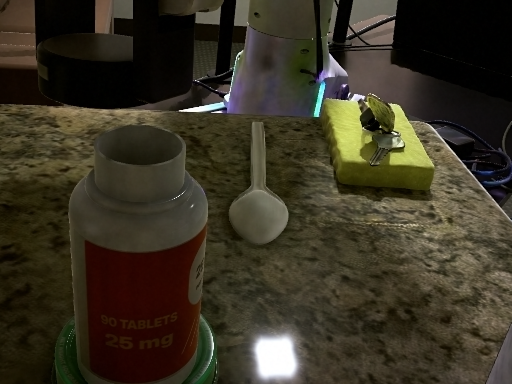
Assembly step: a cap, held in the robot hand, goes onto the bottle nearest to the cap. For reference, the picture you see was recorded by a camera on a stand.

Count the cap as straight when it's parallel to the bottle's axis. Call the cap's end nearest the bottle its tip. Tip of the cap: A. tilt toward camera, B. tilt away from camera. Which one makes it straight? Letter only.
B
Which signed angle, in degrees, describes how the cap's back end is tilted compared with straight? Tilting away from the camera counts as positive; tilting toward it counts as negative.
+5°
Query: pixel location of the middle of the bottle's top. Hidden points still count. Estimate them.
[140, 144]
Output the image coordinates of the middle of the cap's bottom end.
[102, 89]
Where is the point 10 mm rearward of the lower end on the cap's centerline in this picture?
[102, 59]
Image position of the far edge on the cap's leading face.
[103, 72]
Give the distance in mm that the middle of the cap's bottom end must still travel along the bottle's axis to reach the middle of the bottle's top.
19 mm
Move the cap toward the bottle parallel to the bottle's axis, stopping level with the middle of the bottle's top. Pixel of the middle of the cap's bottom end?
[103, 141]
